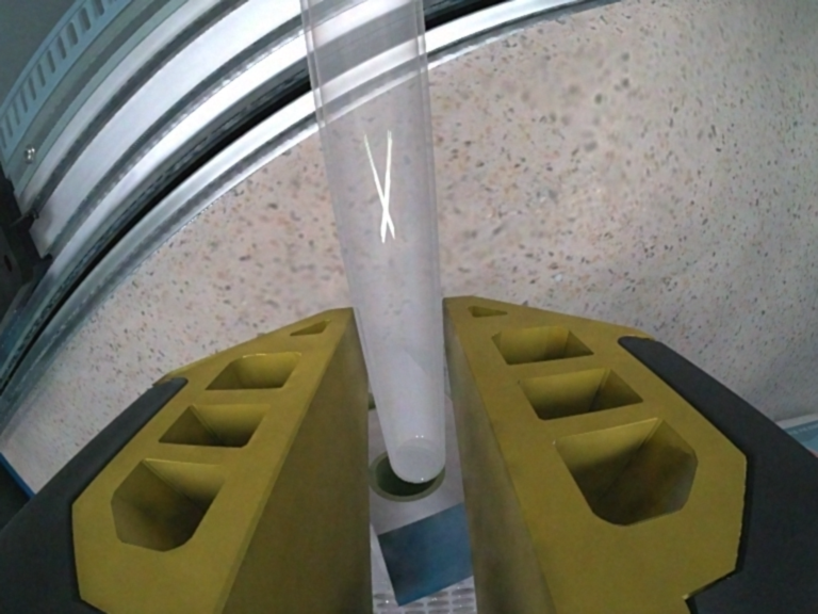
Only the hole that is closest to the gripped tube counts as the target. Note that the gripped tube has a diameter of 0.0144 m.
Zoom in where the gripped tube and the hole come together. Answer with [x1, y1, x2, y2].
[290, 220, 590, 520]
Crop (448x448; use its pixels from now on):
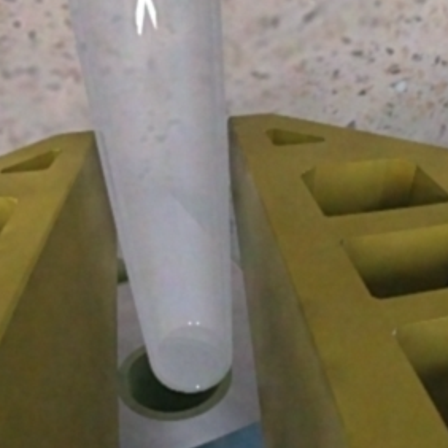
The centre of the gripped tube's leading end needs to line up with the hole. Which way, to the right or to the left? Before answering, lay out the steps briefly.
Leading end at (191, 356), hole at (173, 376)
Gap along the axis ≈ 5.0 mm
Pushed straight in, it lands at (193, 375)
Its miss has a component of 19.7 px to the right
Scale that way ≈ 5.52 px/mm
Offset = 19.7 / 5.52 = 3.6 mm
Final answer: left
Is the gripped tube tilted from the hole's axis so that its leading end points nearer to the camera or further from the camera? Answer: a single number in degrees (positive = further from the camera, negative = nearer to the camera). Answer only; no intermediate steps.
15
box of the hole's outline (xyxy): [126, 343, 221, 412]
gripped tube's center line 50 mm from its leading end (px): (161, 132)
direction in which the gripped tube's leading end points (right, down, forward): [0.08, 0.79, 0.61]
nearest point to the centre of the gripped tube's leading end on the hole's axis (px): (170, 357)
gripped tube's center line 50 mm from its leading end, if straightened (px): (161, 81)
